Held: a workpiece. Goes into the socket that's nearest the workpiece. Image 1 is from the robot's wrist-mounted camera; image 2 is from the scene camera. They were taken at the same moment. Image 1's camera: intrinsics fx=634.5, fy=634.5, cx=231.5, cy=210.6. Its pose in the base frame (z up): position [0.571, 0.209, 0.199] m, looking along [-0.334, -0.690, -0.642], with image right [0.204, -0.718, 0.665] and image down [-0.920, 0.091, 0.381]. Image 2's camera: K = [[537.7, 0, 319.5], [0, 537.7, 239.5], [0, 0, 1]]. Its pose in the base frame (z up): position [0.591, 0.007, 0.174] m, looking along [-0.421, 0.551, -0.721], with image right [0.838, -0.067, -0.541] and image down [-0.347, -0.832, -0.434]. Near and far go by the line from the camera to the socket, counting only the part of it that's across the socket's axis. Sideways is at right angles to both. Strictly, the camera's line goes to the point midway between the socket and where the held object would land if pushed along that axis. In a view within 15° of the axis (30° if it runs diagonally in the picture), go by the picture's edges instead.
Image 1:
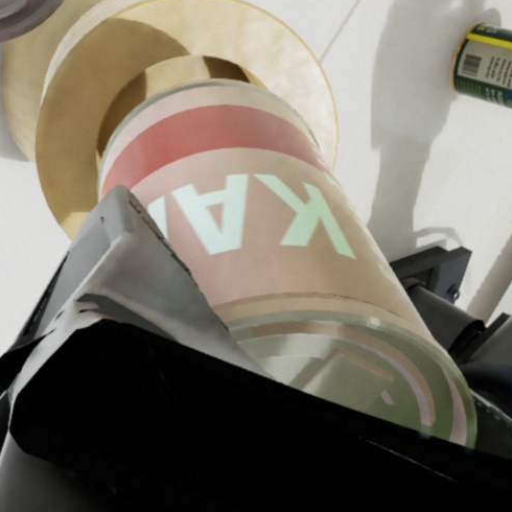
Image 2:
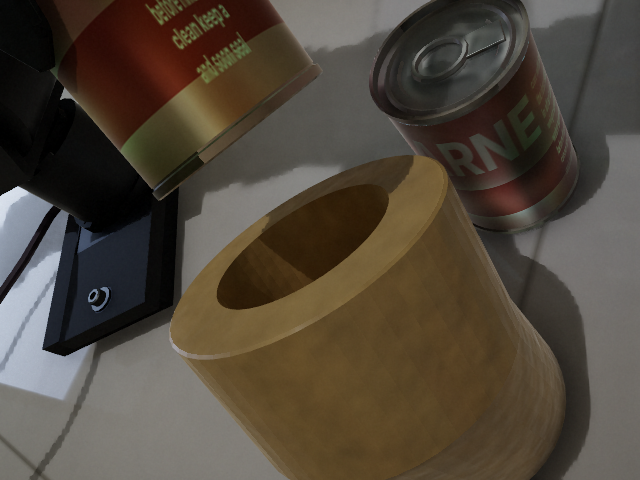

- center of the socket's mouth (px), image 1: (195, 153)
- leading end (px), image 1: (212, 187)
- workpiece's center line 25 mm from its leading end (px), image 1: (225, 243)
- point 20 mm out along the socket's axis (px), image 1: (208, 176)
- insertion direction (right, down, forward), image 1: [-0.23, -0.38, 0.90]
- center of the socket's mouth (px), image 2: (299, 241)
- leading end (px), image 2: (241, 136)
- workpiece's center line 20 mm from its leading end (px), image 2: (191, 72)
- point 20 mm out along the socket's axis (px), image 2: (261, 182)
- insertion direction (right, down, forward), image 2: [0.50, 0.78, 0.36]
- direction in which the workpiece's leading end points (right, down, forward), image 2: [0.60, 0.76, 0.24]
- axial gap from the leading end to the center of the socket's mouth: 32.7 mm
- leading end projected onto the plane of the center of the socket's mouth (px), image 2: (306, 235)
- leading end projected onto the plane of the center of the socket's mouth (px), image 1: (189, 147)
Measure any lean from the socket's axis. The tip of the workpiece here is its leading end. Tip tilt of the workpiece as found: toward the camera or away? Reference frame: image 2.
As found, the tip is tilted 7° toward the camera.
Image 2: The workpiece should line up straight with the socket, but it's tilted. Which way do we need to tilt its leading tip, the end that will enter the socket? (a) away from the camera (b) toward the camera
a
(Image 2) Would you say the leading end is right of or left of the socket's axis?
right
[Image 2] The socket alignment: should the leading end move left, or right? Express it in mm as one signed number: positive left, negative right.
+2.3
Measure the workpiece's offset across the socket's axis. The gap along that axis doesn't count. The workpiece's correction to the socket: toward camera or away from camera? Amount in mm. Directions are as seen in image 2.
Toward camera, 1.0 mm.
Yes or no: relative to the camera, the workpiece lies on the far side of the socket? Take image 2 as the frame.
Yes
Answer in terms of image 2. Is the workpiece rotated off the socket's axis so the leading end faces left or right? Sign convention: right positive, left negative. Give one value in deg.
+5
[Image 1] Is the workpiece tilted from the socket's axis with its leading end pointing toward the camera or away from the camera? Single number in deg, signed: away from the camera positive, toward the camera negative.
-3
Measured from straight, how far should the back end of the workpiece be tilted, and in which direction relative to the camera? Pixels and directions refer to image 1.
3°, toward the camera
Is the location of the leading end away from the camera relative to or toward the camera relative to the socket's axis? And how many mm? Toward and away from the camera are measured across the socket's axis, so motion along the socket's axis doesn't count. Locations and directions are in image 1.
toward, 2.5 mm
